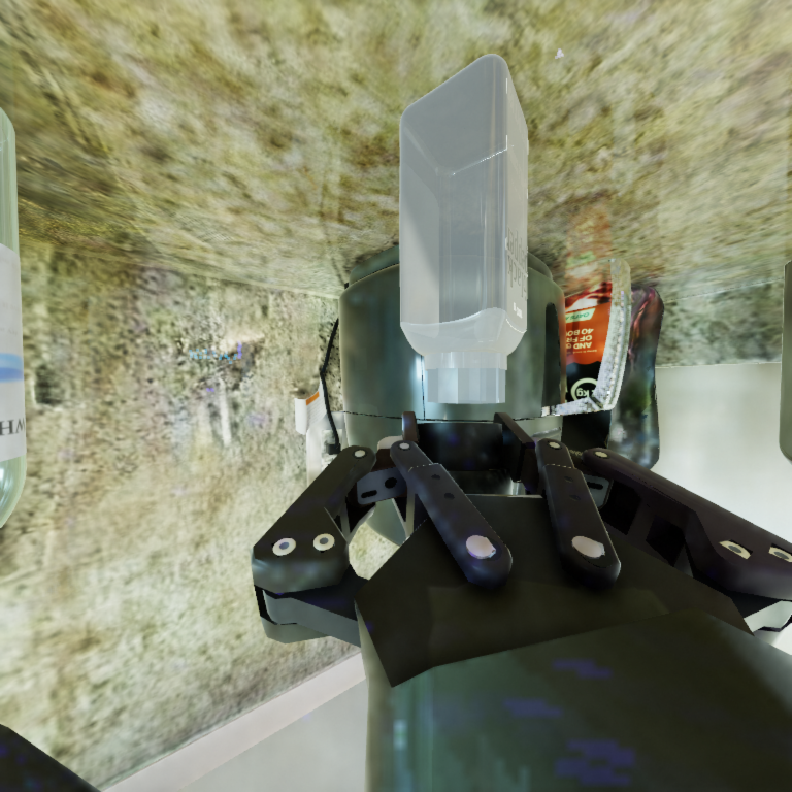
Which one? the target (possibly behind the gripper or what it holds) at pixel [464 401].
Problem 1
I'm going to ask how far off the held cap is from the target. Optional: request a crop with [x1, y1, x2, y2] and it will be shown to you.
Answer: [360, 360, 550, 550]
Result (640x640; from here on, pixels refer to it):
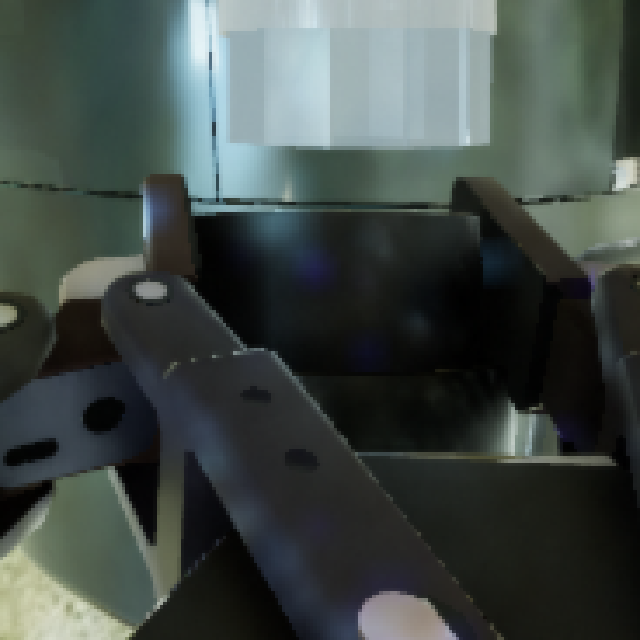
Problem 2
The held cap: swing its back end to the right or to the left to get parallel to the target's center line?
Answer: left
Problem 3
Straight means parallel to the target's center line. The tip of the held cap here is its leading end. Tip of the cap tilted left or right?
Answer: Left
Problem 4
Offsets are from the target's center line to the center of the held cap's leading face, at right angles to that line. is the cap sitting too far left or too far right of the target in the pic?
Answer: too far left
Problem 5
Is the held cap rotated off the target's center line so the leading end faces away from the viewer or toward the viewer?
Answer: away
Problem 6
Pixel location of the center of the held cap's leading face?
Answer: (326, 215)
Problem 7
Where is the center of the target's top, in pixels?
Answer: (352, 141)
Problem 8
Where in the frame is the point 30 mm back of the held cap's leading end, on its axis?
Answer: (331, 407)
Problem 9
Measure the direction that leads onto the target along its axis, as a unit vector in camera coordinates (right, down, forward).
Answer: [0.00, -1.00, -0.03]
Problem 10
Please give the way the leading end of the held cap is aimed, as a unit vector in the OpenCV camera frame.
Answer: [0.00, -0.99, 0.15]
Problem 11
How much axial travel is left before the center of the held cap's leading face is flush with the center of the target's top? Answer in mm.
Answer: 12 mm
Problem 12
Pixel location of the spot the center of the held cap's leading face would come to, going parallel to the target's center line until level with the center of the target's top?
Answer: (326, 141)
